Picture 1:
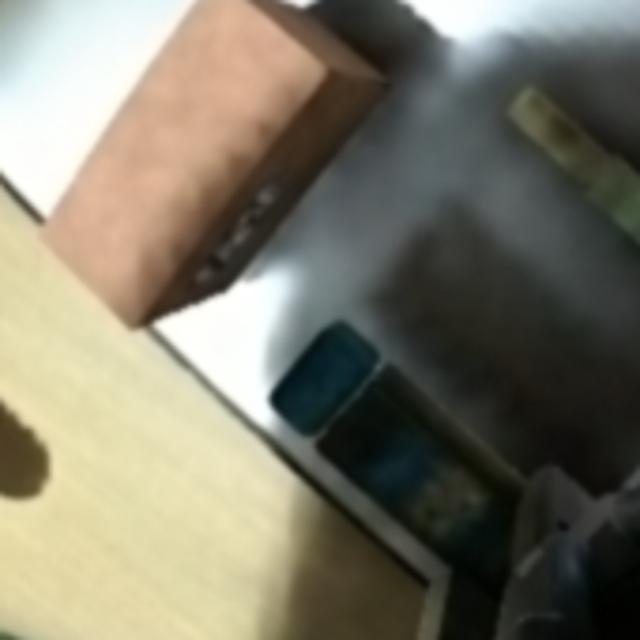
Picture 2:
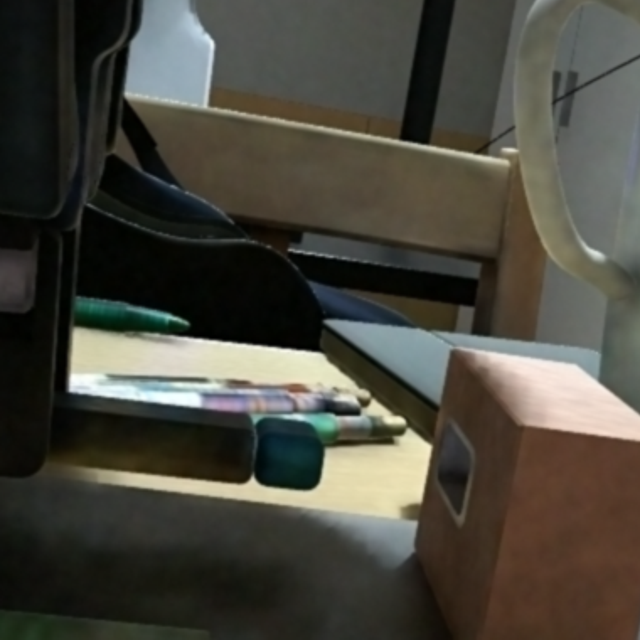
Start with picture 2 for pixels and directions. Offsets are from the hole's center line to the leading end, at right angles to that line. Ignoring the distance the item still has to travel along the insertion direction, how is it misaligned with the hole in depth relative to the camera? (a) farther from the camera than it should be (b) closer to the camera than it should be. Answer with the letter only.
a

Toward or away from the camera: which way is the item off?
Away from the camera

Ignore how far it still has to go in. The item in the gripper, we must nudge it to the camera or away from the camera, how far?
To the camera, 12.0 mm.

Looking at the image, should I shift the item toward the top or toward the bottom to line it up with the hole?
Shift it toward the top of the image.

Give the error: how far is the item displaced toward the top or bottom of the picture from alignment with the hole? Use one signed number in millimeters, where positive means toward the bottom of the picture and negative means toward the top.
+1.0 mm

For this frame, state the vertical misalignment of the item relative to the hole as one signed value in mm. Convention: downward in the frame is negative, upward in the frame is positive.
-1.0 mm
